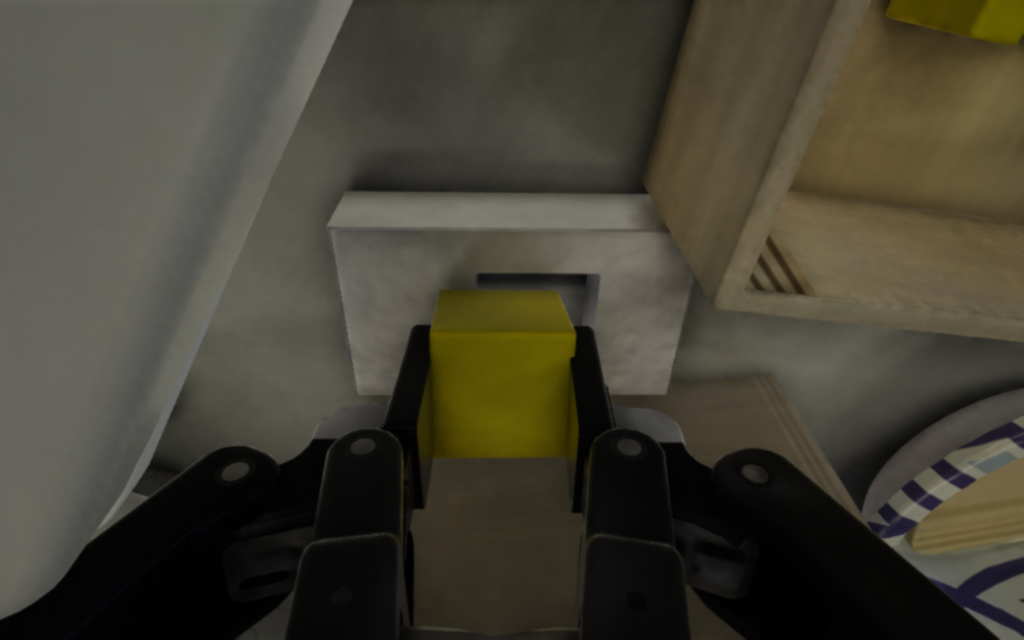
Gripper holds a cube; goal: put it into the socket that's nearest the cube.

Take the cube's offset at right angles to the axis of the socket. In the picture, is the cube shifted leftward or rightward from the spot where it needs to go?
It's shifted leftward.
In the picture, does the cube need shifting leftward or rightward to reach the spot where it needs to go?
It needs shifting rightward.
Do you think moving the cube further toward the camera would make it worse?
No
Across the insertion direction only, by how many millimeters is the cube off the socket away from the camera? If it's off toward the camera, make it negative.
+1 mm
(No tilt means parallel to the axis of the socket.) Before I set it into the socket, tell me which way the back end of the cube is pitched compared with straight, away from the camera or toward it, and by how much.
Toward the camera by 14°
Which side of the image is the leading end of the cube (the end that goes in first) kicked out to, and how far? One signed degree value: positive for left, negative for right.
2°
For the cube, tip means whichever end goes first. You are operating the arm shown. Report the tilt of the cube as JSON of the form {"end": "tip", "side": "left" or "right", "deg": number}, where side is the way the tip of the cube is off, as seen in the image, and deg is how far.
{"end": "tip", "side": "left", "deg": 2}
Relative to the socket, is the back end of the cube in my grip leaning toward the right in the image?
Yes
